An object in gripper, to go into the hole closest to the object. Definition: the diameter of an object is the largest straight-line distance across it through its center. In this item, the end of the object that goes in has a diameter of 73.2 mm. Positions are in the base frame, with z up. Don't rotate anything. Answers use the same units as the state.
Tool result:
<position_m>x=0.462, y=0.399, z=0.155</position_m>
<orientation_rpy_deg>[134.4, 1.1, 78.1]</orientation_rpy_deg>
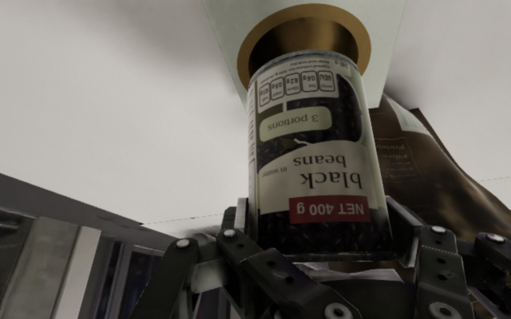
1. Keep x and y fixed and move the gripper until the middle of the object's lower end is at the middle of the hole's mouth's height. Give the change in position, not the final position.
x=0.000, y=0.000, z=-0.020
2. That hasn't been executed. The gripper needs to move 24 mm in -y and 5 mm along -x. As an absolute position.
x=0.457, y=0.375, z=0.155
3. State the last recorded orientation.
[134.4, 1.1, 78.1]
